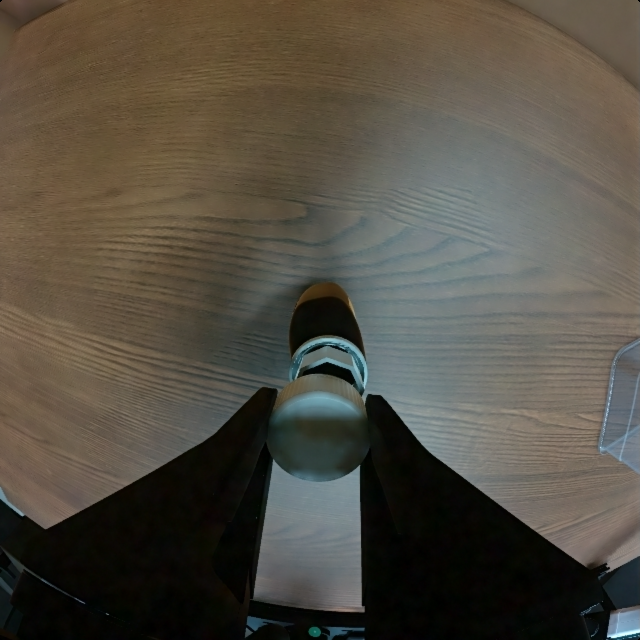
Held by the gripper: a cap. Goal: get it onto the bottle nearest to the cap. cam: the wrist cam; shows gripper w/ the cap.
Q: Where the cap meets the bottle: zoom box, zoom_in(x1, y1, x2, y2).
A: zoom_in(220, 350, 400, 530)
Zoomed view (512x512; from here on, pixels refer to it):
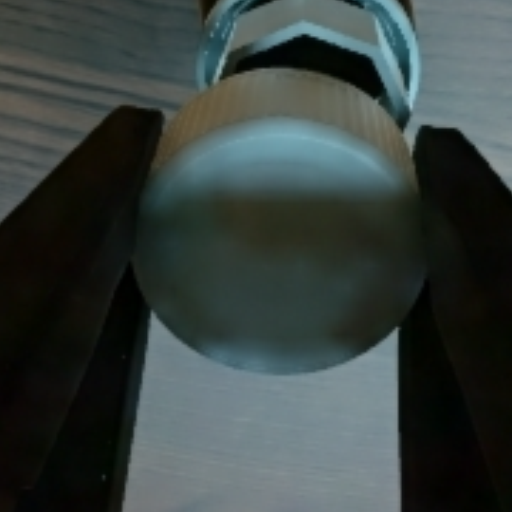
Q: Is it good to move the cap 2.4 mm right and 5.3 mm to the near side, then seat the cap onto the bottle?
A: No. Swing the cap's back end 7 deg to the far side, pivoting on its leading end. Then make that move, and slide it straight on.
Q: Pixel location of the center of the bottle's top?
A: (306, 118)
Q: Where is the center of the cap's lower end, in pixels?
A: (282, 193)
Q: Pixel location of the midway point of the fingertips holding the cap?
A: (283, 168)
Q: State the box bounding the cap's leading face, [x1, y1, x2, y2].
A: [149, 66, 416, 305]
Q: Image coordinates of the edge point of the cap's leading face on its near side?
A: (287, 66)
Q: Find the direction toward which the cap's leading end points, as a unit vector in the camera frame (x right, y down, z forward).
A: [0.02, -0.11, 0.99]
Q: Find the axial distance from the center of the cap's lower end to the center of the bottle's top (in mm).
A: 8.7 mm
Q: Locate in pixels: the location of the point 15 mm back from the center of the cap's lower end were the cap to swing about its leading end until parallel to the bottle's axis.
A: (277, 272)
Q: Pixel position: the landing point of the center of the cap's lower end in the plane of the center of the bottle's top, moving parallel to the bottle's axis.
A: (285, 156)
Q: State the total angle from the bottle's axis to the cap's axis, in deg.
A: 7 deg
